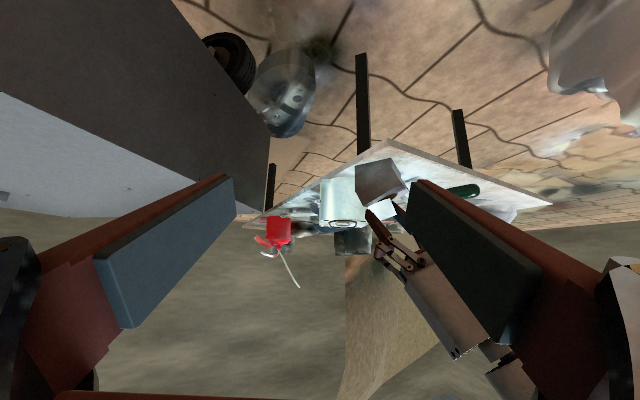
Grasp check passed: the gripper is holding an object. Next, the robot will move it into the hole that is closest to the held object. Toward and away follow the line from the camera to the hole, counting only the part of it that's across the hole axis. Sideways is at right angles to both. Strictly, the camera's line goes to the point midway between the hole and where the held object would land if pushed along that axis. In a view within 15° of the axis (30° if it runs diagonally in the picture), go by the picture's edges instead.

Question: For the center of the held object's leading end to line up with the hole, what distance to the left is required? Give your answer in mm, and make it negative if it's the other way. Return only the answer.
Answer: -11.9

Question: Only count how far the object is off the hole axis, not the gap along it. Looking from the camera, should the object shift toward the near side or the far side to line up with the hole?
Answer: Far side

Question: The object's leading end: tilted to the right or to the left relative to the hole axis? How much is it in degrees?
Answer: Right, 7°

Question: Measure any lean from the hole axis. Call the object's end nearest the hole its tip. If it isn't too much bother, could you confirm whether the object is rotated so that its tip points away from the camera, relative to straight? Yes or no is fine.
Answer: No

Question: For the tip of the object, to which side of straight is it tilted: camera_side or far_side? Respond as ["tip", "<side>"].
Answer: ["tip", "camera_side"]
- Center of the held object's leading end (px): (378, 203)
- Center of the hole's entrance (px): (385, 200)
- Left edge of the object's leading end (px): (367, 207)
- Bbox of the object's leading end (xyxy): [367, 198, 389, 207]
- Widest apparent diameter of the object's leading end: 24 px
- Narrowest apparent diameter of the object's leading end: 2 px
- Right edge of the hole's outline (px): (396, 194)
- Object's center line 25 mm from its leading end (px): (384, 217)
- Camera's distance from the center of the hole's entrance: 39.4 cm
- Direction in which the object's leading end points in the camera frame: [-0.34, -0.92, 0.19]
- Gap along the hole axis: 4.2 mm
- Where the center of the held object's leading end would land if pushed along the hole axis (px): (377, 200)
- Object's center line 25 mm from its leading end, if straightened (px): (386, 216)
